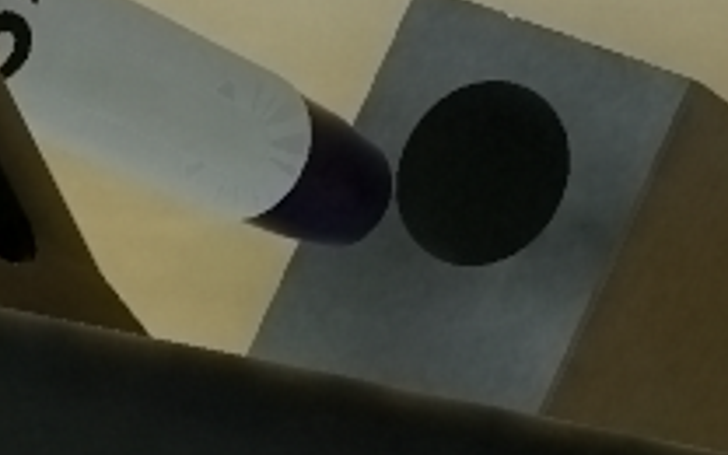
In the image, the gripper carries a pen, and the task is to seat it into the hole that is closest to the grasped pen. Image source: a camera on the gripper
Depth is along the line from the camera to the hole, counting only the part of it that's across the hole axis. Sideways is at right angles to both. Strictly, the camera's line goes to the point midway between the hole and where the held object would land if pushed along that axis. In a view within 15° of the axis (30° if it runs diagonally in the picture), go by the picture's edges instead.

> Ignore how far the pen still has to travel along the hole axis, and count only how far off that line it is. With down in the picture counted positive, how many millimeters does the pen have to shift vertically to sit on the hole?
-6.0 mm
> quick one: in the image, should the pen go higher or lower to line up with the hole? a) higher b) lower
a
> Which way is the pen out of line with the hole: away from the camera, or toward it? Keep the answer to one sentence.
It is out of line away from the camera.
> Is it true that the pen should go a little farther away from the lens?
No
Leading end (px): (356, 198)
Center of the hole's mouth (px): (481, 172)
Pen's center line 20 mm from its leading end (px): (198, 121)
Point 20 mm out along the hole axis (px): (339, 90)
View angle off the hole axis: 32.8 deg
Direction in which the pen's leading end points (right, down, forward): [0.63, 0.30, 0.71]
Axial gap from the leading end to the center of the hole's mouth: 0.94 cm
